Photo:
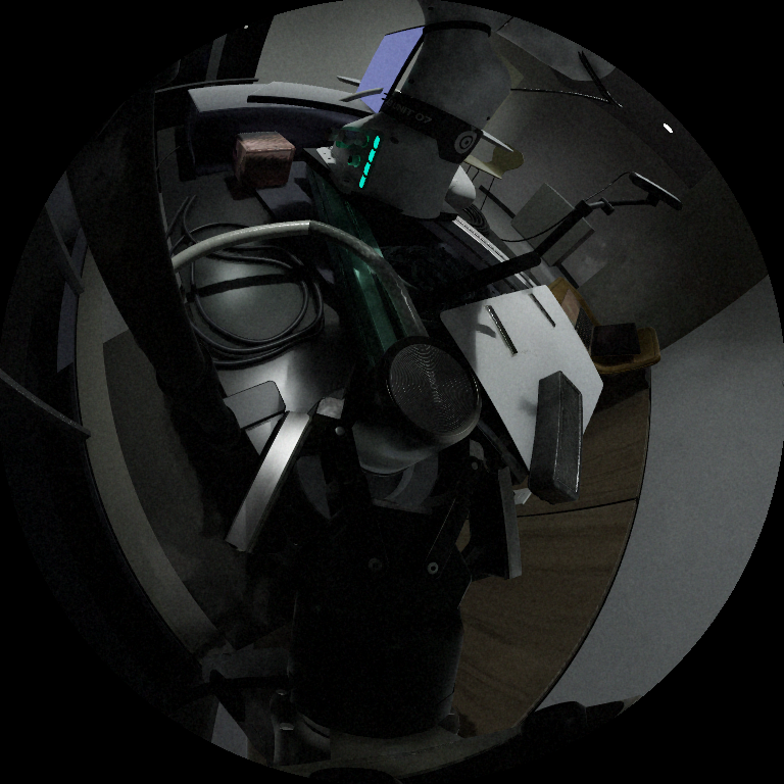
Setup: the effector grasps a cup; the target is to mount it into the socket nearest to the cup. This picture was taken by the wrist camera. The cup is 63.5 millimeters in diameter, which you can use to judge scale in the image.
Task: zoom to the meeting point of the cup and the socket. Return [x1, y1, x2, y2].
[220, 300, 470, 550]
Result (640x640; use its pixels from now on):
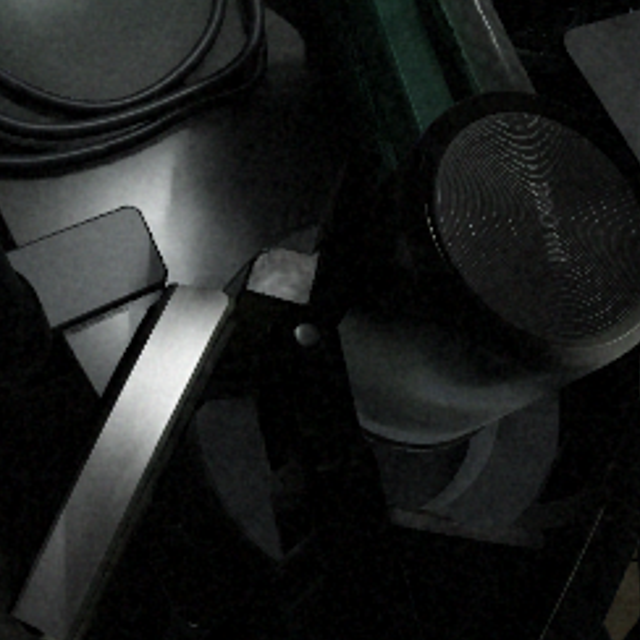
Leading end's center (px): [412, 331]
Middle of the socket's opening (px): [391, 398]
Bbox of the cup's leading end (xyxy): [294, 222, 518, 451]
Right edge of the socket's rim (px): [499, 406]
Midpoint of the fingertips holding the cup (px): [489, 199]
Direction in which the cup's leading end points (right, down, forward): [-0.40, 0.41, 0.82]
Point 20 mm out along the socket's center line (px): [417, 384]
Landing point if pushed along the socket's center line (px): [394, 344]
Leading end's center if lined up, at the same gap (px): [409, 388]
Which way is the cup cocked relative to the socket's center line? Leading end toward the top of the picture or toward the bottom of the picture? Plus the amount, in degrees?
Down, 2 degrees
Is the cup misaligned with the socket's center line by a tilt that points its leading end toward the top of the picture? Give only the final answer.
No
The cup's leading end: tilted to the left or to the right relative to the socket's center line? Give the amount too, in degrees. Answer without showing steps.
0 degrees
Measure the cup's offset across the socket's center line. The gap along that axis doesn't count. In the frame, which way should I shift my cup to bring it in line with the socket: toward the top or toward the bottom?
bottom
